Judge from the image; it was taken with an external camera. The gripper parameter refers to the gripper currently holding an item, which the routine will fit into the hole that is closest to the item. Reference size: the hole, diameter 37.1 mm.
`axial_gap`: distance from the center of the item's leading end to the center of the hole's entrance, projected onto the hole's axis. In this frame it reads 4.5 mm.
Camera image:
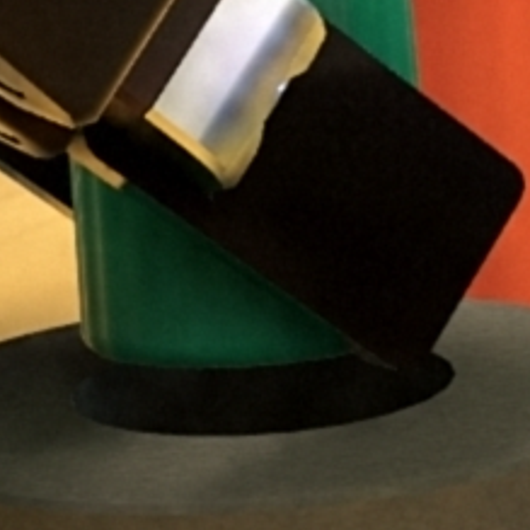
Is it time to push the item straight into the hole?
No. Swing the item's top 3.2° to the near side, pivoting on its lower end. Then push it straight in.
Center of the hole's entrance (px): [262, 382]
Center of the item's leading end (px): [262, 335]
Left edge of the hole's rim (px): [69, 396]
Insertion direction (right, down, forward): [0.07, 0.99, 0.14]
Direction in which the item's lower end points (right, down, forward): [0.08, 0.99, 0.08]
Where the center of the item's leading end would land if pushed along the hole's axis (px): [265, 381]
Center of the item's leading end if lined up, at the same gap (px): [258, 336]
